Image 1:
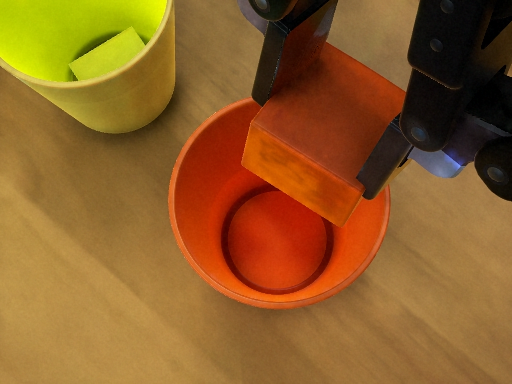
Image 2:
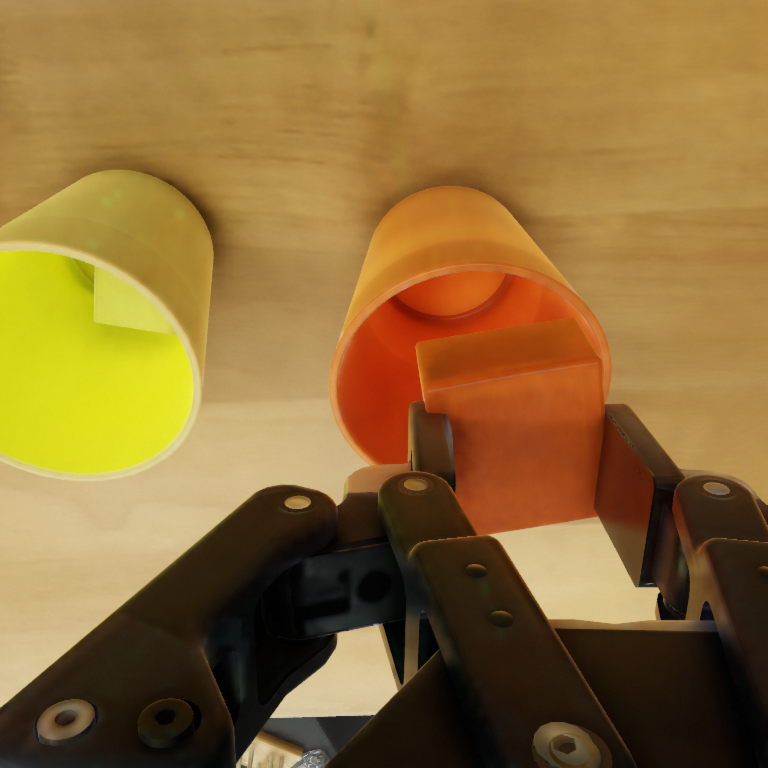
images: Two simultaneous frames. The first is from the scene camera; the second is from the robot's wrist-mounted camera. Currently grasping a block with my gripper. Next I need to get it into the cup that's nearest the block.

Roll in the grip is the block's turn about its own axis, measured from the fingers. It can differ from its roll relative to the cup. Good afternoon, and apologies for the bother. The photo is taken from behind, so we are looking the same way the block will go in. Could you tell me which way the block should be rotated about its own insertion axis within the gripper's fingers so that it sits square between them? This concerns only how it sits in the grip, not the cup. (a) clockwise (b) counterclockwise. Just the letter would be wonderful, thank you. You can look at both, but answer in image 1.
a
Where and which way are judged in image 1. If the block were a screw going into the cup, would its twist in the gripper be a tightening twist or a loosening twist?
It would be a loosening twist of 10 degrees.
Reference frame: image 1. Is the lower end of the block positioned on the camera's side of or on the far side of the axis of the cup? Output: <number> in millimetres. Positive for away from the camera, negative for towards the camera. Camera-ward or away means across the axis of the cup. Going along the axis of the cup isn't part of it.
+9.0
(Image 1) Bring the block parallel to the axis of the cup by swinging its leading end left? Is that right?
No
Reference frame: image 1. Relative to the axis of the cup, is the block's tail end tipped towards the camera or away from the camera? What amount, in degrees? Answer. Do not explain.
Away, 11°
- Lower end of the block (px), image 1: (320, 155)
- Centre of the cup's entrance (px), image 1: (279, 196)
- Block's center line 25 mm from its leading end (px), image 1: (338, 115)
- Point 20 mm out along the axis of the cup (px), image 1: (279, 181)
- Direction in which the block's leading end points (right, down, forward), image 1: [-0.12, 0.41, 0.91]
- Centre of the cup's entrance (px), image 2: (469, 390)
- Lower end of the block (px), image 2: (502, 400)
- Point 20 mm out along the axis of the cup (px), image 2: (477, 435)
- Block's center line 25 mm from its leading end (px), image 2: (519, 447)
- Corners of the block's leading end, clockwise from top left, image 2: (413, 340), (575, 315), (586, 456), (435, 477)
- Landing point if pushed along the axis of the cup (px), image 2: (490, 346)
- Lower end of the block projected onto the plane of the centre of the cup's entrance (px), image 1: (315, 176)
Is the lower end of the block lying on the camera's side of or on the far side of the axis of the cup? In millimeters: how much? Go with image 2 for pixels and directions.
Camera's side, 12.6 mm
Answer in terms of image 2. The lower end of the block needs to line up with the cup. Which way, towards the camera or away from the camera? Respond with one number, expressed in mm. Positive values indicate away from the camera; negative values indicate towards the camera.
+12.6
